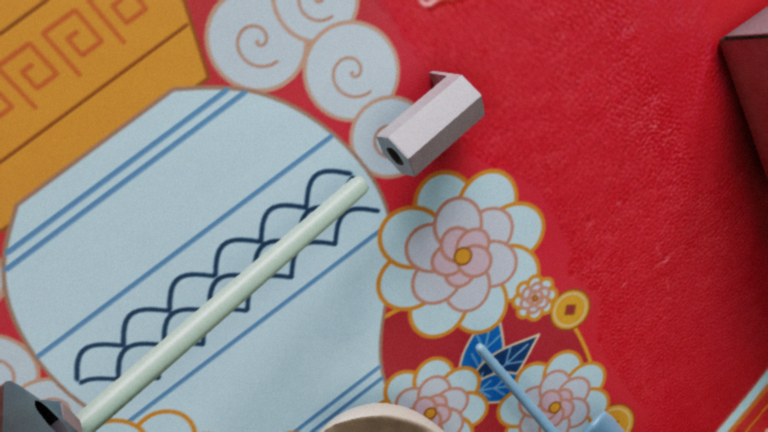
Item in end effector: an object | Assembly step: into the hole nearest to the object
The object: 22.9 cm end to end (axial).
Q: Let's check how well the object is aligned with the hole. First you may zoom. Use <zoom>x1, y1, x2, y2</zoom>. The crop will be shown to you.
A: <zoom>290, 120, 420, 250</zoom>
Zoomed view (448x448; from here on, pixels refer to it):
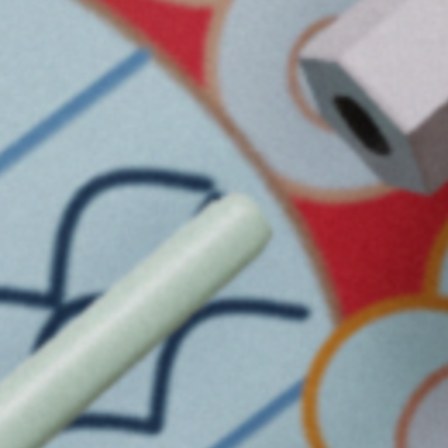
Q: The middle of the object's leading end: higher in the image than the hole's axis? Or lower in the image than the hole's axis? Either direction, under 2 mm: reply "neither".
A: neither
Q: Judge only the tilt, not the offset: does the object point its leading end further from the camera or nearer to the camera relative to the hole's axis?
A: further
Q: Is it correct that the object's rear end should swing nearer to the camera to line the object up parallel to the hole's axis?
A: no
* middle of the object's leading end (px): (254, 212)
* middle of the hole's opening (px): (362, 125)
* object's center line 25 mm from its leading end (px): (57, 383)
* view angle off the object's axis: 62 degrees
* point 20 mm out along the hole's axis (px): (198, 266)
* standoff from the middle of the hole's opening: 13 mm
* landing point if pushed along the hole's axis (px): (359, 122)
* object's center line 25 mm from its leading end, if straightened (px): (43, 394)
